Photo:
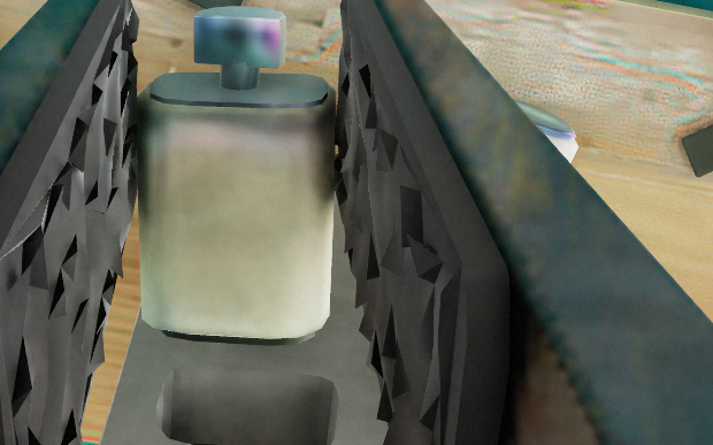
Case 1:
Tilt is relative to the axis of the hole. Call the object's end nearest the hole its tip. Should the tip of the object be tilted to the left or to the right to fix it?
The tip should be tilted to the left.
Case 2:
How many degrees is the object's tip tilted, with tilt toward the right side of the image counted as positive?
4°
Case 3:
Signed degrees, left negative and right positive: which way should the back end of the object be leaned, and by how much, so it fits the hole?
+4°
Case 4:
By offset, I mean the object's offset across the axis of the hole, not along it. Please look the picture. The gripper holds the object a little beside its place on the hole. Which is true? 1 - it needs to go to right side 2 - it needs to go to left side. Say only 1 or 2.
1
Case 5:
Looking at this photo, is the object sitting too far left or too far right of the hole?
It's sitting too far left.
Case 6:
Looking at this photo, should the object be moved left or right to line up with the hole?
It should be moved right.
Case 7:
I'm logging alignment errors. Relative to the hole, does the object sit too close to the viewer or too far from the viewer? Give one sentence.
It sits too close to the viewer.
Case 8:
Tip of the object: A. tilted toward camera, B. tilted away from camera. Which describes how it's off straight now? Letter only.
A
